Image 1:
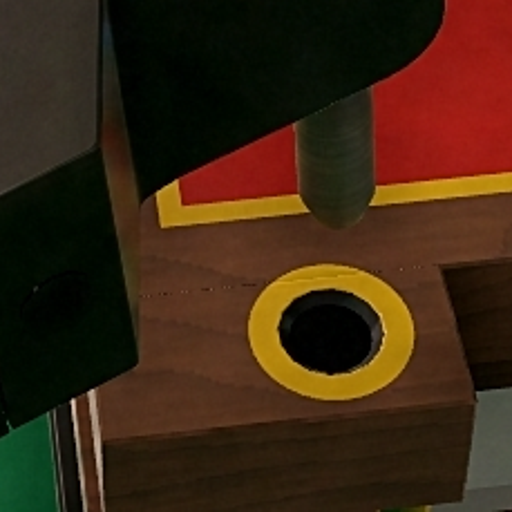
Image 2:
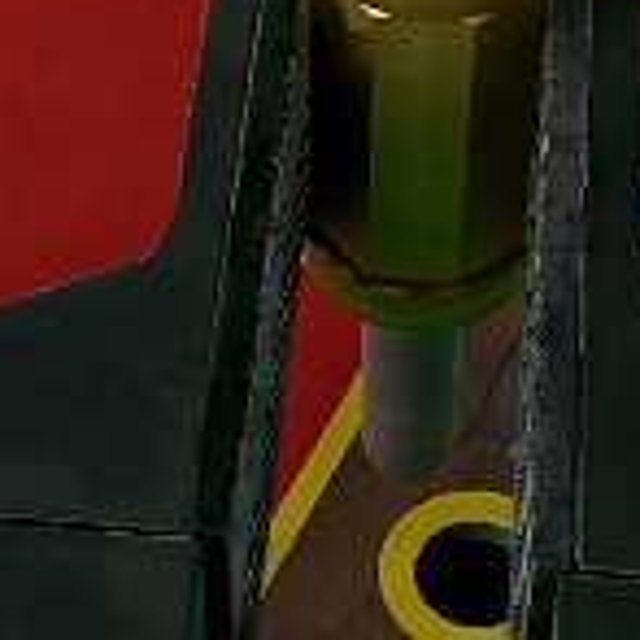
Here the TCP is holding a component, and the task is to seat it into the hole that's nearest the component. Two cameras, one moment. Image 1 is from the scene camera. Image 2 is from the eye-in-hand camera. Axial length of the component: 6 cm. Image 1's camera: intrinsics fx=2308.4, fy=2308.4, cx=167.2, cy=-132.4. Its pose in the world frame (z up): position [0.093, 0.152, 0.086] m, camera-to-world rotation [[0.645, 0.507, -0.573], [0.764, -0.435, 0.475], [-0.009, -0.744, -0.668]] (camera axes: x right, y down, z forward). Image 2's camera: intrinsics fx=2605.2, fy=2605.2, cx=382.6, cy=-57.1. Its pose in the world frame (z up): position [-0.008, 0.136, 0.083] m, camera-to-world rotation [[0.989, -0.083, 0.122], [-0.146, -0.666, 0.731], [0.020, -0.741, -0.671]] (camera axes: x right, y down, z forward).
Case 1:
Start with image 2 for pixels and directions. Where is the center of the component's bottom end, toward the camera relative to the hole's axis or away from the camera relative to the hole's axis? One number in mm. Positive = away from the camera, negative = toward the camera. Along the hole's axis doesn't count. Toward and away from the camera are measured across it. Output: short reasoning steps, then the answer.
Image 2: bottom at (406, 457), hole at (477, 572)
Image 1: bottom at (337, 210), hole at (331, 330)
Let g be the gap along the axis, d the offset away from image 2's camera, and s the offset to the right in image 2
s ≈ -5.1 mm
In image 2 it looks 6.8 mm out along the axis: 0.56 g + 0.82 d + 0.02 s = 6.8
In image 1 it looks -0.1 mm across the axis (right is positive): 0.83 d + 0.56 s = -0.1
Solving: g = 7.5 mm, d = 3.3 mm
Final answer: +3.3
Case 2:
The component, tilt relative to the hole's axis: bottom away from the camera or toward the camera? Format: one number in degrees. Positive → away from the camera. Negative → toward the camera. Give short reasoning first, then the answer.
If it were straight, the component would be seen about 37° from end-on
It's seen about 32° from end-on
Its top leans 37 - 32 = 5° toward the camera, so its bottom points away from the camera
Final answer: +5
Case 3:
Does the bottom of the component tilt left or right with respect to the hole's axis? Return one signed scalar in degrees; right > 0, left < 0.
0
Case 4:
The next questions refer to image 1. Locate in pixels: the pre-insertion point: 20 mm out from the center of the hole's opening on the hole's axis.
(341, 162)
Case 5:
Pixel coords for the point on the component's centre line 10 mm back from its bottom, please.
(334, 129)
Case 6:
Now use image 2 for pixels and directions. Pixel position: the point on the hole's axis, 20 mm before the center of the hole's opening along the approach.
(492, 381)
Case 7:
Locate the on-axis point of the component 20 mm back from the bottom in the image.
(415, 276)
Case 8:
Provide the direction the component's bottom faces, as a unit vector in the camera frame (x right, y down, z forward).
[-0.02, 0.68, 0.73]
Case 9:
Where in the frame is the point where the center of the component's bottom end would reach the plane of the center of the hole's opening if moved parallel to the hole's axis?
(403, 525)
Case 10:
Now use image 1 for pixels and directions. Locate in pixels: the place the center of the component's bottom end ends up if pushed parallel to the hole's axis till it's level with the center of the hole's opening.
(334, 269)
